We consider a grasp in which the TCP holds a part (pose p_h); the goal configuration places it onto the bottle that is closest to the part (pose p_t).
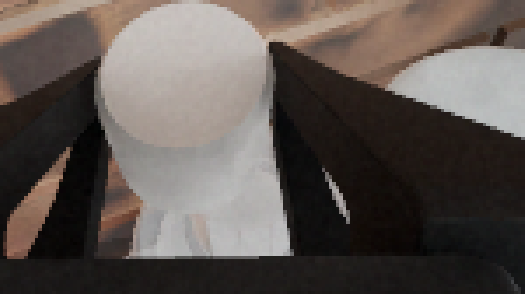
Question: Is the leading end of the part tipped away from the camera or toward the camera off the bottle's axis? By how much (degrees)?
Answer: away, 7 degrees

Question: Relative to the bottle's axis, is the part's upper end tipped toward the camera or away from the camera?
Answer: toward

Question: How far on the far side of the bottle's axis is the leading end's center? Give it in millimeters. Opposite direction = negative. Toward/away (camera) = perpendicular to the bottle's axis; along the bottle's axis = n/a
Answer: 0.7
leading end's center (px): [191, 134]
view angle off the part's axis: 25 degrees
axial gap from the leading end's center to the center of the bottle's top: 19.9 mm
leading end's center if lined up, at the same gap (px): [237, 131]
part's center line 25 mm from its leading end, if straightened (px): [178, 69]
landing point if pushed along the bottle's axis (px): [198, 173]
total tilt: 7 degrees
